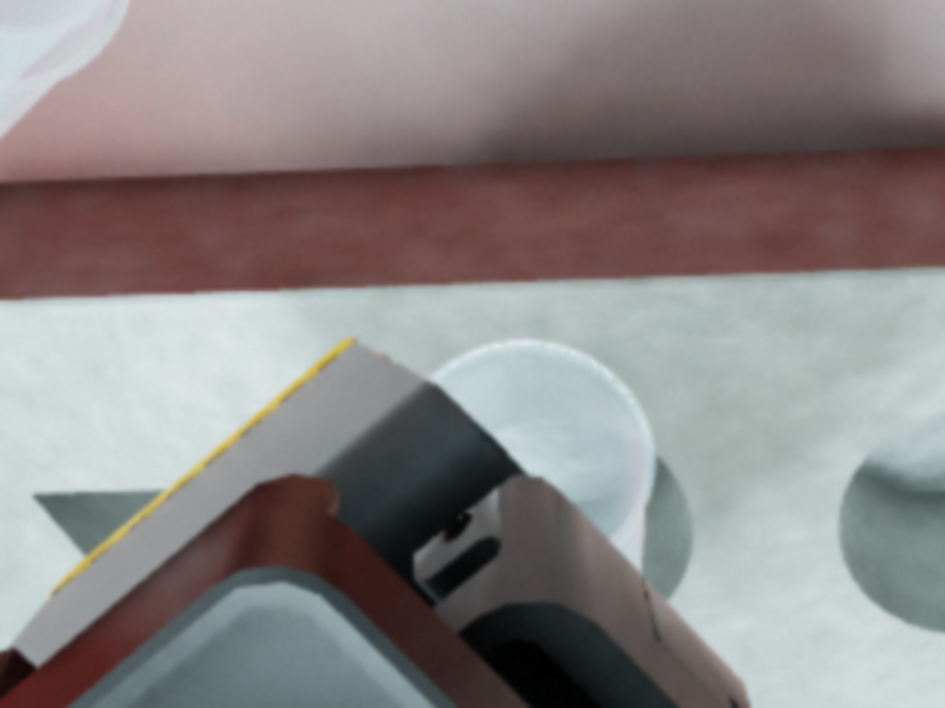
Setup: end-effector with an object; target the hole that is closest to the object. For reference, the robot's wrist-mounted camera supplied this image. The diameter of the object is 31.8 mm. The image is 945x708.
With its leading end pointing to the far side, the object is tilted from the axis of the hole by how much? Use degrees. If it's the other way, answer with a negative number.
8

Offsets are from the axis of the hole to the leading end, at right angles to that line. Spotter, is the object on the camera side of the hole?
Yes

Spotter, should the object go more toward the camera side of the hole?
No

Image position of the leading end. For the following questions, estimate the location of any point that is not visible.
[525, 460]

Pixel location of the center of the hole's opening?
[558, 535]

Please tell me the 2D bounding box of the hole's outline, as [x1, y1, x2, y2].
[425, 419, 693, 644]

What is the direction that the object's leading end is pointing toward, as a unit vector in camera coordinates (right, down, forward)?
[0.03, -0.24, 0.97]

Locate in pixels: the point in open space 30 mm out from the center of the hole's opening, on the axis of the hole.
[552, 691]

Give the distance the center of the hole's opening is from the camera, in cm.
24.1 cm

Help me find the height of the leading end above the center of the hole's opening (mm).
5.1 mm
